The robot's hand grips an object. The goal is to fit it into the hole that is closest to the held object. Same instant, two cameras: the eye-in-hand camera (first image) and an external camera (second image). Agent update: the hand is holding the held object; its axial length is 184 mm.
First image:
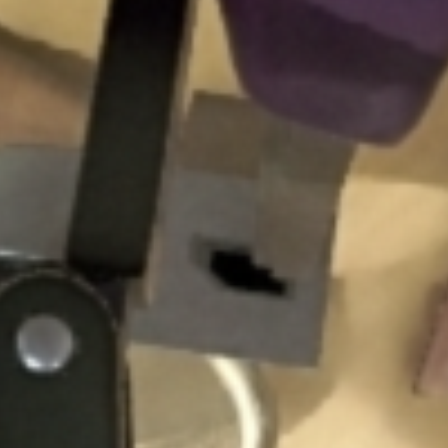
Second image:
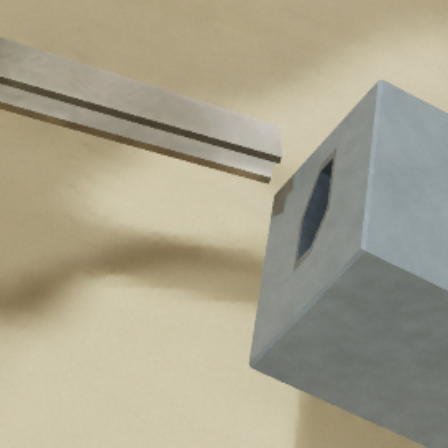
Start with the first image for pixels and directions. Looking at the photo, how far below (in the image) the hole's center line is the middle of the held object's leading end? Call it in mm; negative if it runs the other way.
0.5

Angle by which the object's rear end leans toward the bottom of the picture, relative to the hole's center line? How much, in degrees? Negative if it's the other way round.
-15.2

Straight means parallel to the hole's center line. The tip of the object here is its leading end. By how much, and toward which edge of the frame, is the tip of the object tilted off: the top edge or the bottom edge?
15.2° toward the bottom edge

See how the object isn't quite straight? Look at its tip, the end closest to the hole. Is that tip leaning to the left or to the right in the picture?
Left

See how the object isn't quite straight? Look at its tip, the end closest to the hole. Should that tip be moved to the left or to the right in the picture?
Right
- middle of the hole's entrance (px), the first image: [242, 267]
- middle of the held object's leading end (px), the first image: [282, 270]
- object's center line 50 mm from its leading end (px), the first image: [302, 149]
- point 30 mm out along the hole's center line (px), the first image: [231, 257]
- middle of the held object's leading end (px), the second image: [280, 156]
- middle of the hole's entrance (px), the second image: [315, 208]
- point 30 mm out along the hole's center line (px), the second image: [127, 117]
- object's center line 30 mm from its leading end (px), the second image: [75, 97]
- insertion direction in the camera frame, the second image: [0.83, 0.44, 0.33]
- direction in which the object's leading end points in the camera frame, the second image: [0.95, 0.29, 0.14]
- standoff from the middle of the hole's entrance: 6.4 mm
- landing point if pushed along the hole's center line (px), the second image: [319, 175]
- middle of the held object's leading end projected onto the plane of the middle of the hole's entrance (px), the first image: [283, 272]

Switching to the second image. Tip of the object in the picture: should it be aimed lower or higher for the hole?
lower

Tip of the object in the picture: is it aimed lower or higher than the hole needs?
higher
